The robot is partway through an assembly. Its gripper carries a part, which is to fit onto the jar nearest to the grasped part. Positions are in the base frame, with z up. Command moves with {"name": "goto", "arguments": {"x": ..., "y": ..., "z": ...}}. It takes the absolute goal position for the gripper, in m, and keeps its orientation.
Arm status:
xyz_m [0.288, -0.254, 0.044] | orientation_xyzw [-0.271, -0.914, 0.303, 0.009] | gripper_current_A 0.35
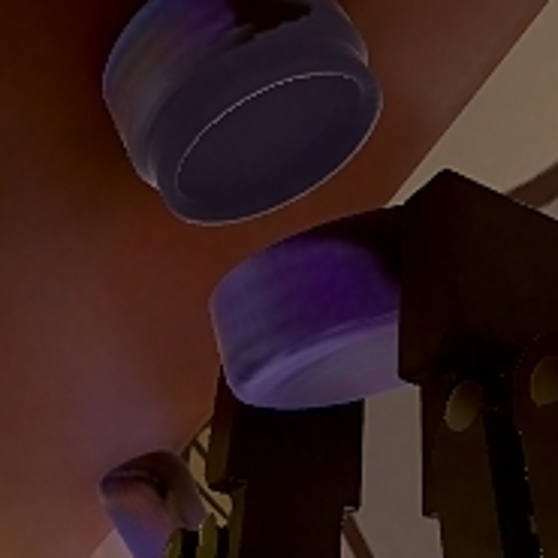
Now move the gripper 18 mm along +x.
{"name": "goto", "arguments": {"x": 0.306, "y": -0.254, "z": 0.044}}
